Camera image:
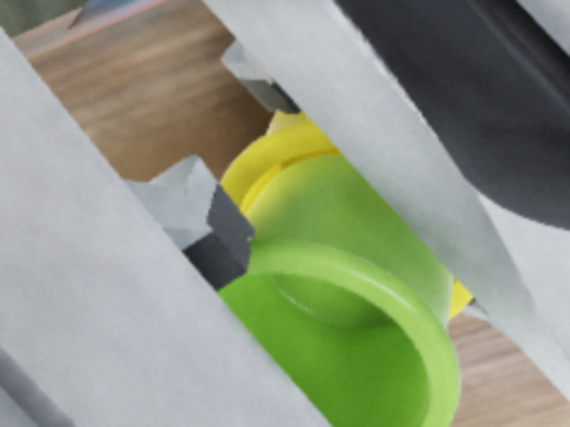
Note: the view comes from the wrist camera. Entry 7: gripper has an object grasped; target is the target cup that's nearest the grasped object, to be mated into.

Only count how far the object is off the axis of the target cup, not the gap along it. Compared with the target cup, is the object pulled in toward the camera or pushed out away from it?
Pulled in

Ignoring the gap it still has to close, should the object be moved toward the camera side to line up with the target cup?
No

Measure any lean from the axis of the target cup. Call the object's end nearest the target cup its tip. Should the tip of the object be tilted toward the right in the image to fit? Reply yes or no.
no

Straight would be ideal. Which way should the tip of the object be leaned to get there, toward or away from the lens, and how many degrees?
Toward the lens, 1.9°

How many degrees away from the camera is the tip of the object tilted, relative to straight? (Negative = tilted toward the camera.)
1.9°
